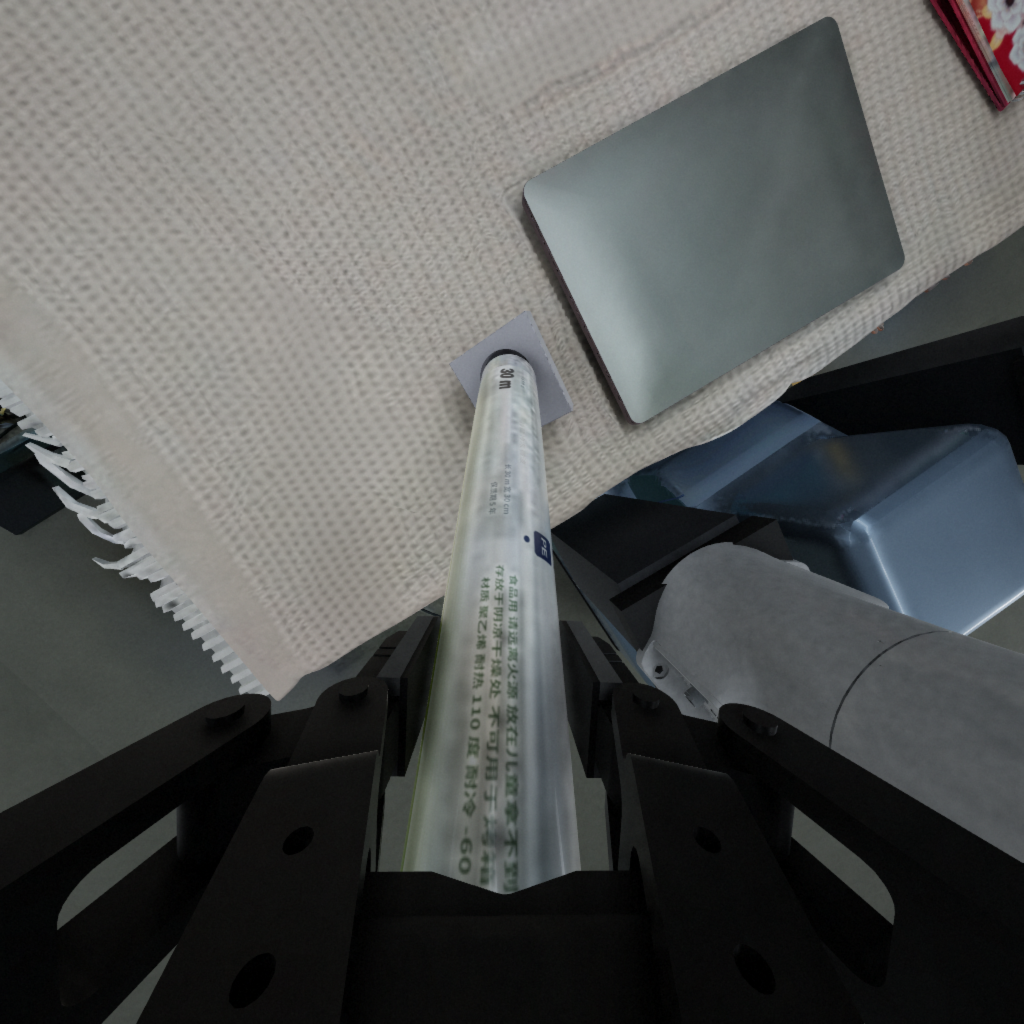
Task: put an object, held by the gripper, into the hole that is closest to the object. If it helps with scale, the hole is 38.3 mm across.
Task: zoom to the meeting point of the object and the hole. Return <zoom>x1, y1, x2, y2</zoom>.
<zoom>360, 290, 610, 540</zoom>
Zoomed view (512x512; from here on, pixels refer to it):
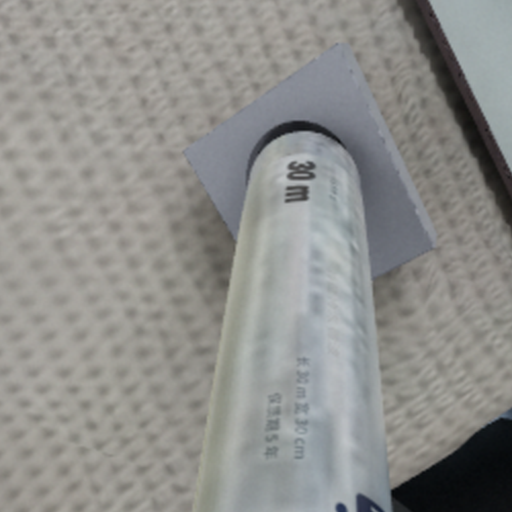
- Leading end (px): (304, 186)
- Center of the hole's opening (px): (300, 183)
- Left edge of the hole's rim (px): (246, 181)
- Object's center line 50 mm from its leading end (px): (301, 270)
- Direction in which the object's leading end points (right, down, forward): [0.01, -0.75, 0.66]
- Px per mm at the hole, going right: 2.9
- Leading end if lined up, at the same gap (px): (296, 186)
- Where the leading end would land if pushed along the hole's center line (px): (308, 183)

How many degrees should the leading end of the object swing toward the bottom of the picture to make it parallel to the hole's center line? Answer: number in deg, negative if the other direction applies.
17

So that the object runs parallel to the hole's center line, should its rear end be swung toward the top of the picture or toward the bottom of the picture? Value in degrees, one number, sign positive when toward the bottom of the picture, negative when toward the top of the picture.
-17

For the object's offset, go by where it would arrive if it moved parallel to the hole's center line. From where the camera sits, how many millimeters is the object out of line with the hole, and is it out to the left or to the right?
2.9 mm, to the right

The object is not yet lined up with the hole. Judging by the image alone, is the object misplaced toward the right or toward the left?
Toward the right

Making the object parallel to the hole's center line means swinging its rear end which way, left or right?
Left

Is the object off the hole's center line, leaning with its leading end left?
Yes
